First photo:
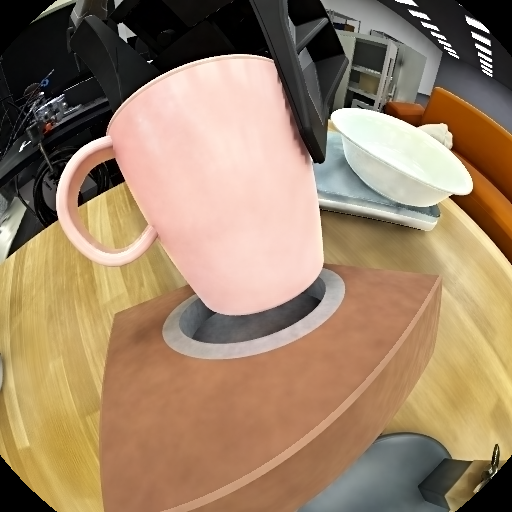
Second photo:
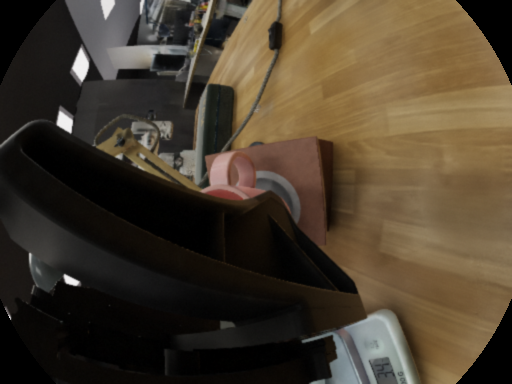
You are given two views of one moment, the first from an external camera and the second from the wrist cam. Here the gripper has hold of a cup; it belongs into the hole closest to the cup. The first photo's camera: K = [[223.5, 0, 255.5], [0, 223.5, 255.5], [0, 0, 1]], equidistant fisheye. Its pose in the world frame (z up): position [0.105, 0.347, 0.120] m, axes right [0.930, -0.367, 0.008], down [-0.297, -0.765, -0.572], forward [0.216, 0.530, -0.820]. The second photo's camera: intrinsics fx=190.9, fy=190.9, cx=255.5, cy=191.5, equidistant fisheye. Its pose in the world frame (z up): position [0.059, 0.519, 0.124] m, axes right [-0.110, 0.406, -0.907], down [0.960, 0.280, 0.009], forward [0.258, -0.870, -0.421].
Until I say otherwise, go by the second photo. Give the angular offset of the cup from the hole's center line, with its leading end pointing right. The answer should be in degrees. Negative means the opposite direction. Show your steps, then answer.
Leading end at (266, 218)
10 mm back along its center line: (261, 220)
If it were straight, that would be at (262, 222)
The difference has a component of 1.1 px left
At about 1.14 px/mm, that's 1.1 / 1.14 = 1.0 mm
Its tail end leans asin(1.0 / 10) = 6° that way, so its leading end points right
Answer: 6
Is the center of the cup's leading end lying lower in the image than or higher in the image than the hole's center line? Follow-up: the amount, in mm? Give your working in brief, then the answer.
Leading end at (266, 218), hole at (263, 207)
Gap along the axis ≈ 4.7 mm
Pushed straight in, it lands at (267, 216)
Its miss has a component of 8.6 px down in the image
Scale that way ≈ 1.05 px/mm
Offset = 8.6 / 1.05 = 8.2 mm
Answer: lower, 8.2 mm
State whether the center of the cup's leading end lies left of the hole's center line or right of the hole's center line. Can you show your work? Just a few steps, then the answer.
Leading end at (266, 218), hole at (263, 207)
Gap along the axis ≈ 4.7 mm
Pushed straight in, it lands at (267, 216)
Its miss has a component of 4.5 px right
Scale that way ≈ 1.06 px/mm
Offset = 4.5 / 1.06 = 4.2 mm
Answer: right
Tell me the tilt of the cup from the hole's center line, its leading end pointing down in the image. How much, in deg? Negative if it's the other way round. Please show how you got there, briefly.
Leading end at (266, 218)
10 mm back along its center line: (261, 220)
If it were straight, that would be at (262, 222)
The difference has a component of 1.6 px up in the image
At about 1.11 px/mm, that's 1.6 / 1.11 = 1.4 mm
Its tail end leans asin(1.4 / 10) = 8° that way, so its leading end points down in the image
Answer: 8
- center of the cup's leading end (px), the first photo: (262, 276)
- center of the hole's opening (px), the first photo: (250, 298)
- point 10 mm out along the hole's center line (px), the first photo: (242, 272)
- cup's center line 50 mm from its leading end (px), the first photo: (212, 147)
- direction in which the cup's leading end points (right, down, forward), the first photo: [0.34, 0.88, 0.35]
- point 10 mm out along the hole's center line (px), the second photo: (259, 211)
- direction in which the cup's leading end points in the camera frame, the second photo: [0.45, -0.06, 0.89]
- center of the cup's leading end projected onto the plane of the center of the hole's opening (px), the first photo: (265, 287)
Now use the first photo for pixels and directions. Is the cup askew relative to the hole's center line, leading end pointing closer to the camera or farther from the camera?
farther
